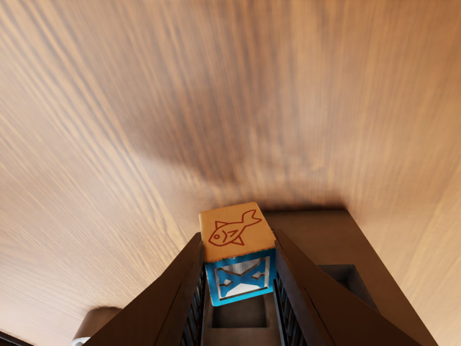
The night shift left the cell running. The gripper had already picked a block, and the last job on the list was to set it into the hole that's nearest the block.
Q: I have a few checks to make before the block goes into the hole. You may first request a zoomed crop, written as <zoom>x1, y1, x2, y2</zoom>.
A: <zoom>170, 156, 360, 346</zoom>
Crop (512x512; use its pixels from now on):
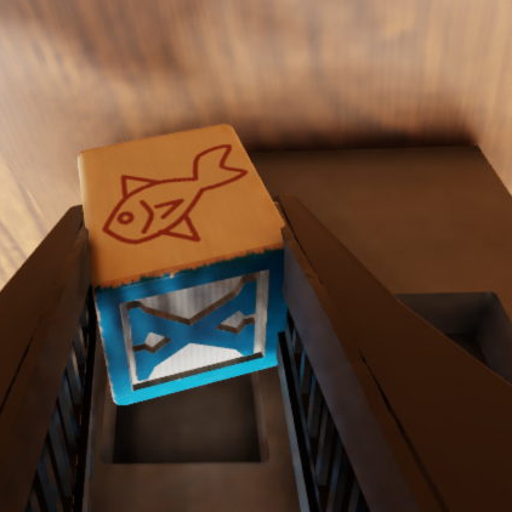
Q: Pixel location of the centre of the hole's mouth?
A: (182, 371)
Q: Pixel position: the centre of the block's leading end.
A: (181, 306)
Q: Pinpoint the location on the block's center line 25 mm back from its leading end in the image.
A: (175, 211)
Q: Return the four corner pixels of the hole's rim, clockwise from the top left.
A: (113, 300), (248, 297), (270, 462), (99, 463)
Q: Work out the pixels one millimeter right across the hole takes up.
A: 4.8
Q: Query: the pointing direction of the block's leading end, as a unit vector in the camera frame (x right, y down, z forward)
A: [0.06, 0.87, 0.49]
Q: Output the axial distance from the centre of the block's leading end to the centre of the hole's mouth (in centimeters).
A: 2.0 cm
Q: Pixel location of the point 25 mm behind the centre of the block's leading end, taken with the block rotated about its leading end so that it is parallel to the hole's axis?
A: (176, 222)
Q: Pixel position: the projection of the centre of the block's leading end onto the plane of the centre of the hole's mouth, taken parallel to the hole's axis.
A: (185, 359)
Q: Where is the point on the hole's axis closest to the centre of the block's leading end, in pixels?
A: (178, 318)
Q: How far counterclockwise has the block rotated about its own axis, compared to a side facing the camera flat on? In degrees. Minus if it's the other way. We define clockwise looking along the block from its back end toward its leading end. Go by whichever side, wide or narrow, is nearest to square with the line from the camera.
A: 10.8
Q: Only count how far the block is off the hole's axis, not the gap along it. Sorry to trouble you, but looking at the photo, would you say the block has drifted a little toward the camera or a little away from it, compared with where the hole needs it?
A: away
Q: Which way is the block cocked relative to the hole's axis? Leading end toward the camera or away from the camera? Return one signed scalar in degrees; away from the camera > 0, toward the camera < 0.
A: -4.9
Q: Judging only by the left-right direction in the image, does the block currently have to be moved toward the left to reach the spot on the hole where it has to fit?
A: Yes
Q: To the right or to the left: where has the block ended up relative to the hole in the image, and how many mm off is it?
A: To the right, 1 mm
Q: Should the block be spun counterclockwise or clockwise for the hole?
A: Clockwise
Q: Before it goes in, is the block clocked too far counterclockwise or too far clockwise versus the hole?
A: counterclockwise
